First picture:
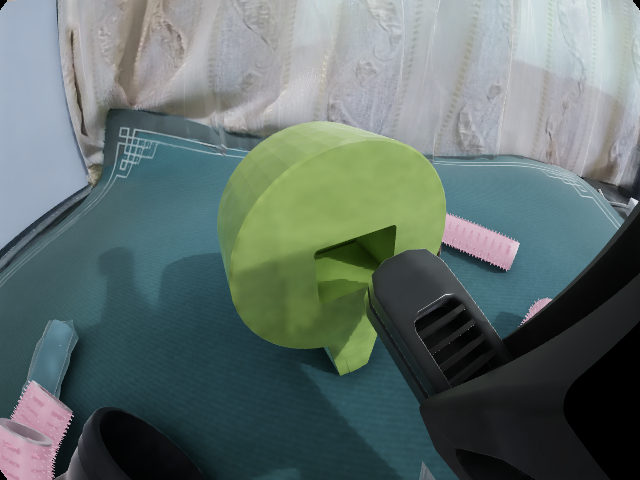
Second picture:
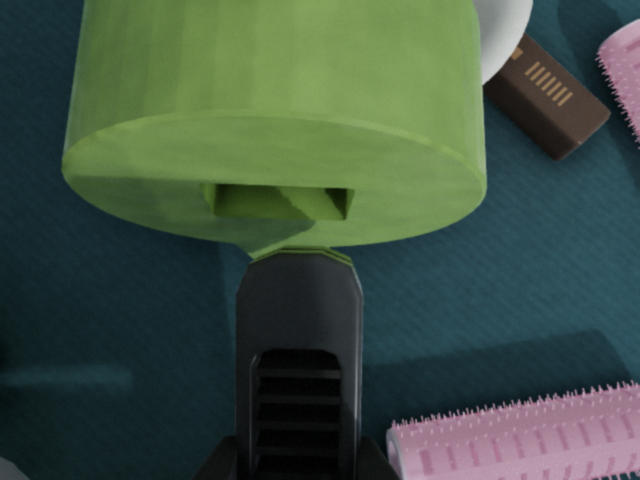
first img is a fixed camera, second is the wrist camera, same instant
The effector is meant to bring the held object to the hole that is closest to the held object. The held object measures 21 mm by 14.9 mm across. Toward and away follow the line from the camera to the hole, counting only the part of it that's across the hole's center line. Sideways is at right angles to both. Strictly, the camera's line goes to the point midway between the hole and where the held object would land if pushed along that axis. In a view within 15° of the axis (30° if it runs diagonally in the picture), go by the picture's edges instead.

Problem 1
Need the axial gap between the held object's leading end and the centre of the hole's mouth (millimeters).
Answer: 9.1 mm
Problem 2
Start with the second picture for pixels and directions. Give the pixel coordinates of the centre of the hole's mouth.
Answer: x=278, y=203
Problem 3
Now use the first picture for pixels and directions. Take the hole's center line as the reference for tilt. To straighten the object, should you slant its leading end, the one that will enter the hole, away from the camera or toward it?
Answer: away
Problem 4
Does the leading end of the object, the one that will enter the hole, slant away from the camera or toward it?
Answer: toward
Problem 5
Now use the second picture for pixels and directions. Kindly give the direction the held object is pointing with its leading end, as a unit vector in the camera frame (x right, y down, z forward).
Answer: [0.02, -1.00, -0.08]
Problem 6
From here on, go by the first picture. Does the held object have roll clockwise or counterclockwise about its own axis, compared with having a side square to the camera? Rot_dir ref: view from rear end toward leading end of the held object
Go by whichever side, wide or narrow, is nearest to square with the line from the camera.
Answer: clockwise
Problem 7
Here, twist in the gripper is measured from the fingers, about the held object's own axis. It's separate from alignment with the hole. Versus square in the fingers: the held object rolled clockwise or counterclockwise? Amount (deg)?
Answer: counterclockwise, 3.2°
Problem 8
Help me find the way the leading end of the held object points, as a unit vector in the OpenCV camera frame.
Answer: [-0.43, -0.72, 0.55]
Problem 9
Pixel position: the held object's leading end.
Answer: x=390, y=268
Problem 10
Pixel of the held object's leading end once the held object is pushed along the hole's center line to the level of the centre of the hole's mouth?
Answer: x=371, y=251
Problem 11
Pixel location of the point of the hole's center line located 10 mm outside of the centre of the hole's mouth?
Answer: x=377, y=286
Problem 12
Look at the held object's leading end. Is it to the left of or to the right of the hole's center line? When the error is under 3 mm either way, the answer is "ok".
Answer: right
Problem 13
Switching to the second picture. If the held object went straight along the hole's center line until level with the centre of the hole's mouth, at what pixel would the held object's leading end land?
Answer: x=304, y=199
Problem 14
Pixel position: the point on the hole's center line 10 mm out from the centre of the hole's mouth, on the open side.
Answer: x=276, y=256
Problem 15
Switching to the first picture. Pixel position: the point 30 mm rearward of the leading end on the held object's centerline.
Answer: x=453, y=363
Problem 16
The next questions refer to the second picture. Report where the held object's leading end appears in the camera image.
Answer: x=302, y=248
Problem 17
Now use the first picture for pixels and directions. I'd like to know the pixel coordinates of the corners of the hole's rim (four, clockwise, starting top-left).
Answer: x=313, y=251, x=396, y=223, x=391, y=275, x=319, y=305
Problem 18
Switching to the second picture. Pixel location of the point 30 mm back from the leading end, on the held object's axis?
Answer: x=300, y=415
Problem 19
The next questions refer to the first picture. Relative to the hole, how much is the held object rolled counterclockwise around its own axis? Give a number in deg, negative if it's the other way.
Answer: 4.2
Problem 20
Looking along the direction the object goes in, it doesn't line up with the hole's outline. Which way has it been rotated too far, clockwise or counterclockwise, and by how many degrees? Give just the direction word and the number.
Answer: counterclockwise 4.2
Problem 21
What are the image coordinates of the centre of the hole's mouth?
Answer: x=358, y=265
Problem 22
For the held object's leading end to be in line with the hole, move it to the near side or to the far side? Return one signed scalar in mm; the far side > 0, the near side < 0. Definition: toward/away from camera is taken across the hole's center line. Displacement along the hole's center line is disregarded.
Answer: 0.2
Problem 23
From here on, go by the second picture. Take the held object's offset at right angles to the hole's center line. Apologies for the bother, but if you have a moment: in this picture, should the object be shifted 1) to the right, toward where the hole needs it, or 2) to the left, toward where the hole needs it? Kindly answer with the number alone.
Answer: 2
